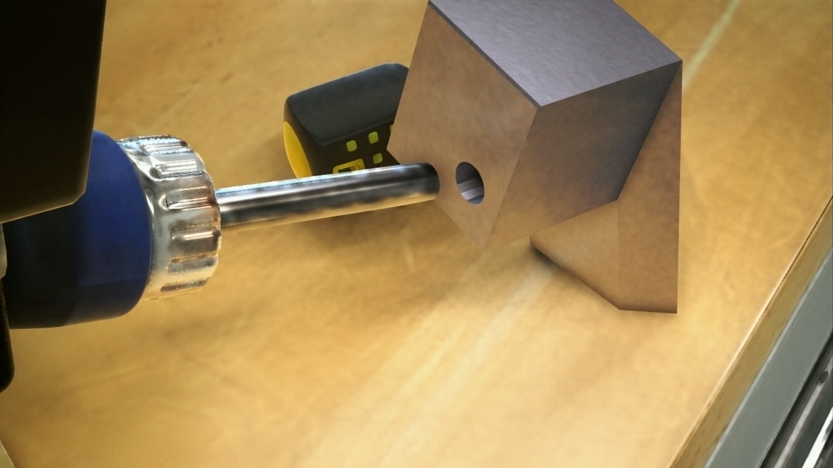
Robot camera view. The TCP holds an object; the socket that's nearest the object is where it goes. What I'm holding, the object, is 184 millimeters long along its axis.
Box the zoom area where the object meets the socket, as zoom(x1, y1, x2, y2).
zoom(300, 60, 540, 300)
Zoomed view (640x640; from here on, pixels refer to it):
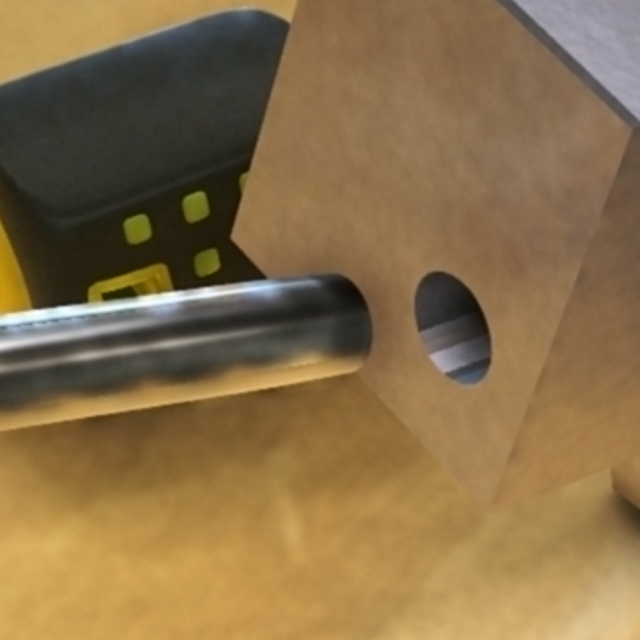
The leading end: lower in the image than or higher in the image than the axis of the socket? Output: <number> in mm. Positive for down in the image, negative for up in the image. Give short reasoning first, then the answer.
Leading end at [340, 323], socket at [452, 328]
Gap along the axis ≈ 8.8 mm
Pushed straight in, it lands at [426, 293]
Its miss has a component of 41.6 px up in the image
Scale that way ≈ 12.73 px/mm
Offset = 41.6 / 12.73 = 3.3 mm
Answer: -3.3
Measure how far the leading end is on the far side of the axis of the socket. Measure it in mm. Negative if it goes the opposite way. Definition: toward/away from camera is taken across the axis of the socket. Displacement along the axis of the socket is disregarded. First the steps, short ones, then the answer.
Leading end at [340, 323], socket at [452, 328]
Gap along the axis ≈ 8.8 mm
Pushed straight in, it lands at [426, 293]
Its miss has a component of 13.4 px farther from the camera
Scale that way ≈ 7.66 px/mm
Offset = 13.4 / 7.66 = 1.7 mm
Answer: 1.7
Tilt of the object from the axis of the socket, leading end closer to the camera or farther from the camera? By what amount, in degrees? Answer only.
5° farther
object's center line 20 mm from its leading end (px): [131, 349]
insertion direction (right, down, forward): [0.78, -0.29, 0.56]
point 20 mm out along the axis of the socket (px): [251, 400]
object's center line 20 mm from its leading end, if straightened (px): [131, 396]
